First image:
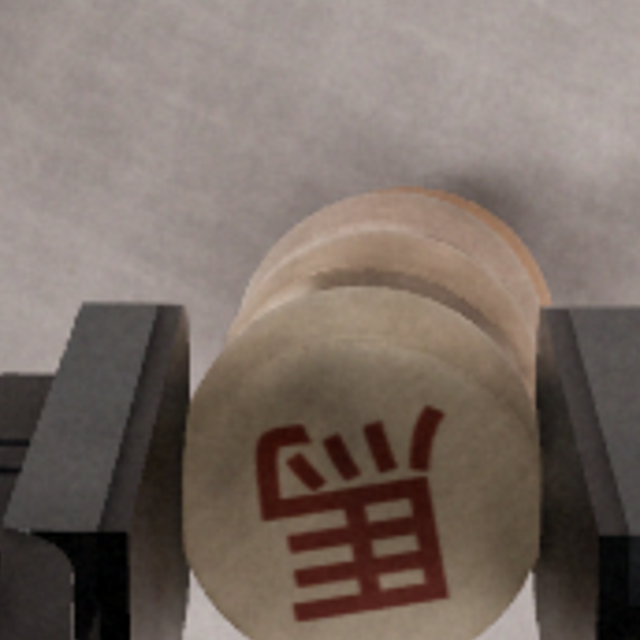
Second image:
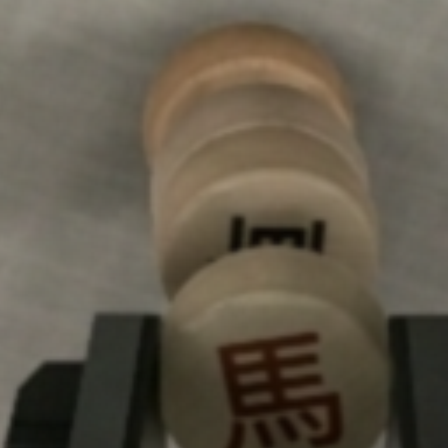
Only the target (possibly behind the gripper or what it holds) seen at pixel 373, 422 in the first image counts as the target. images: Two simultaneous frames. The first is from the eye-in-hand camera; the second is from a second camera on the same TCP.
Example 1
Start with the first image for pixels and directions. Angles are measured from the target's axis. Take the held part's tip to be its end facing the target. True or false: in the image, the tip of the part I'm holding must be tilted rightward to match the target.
True

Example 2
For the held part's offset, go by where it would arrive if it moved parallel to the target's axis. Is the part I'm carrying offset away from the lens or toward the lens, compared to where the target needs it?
It's offset toward the lens.
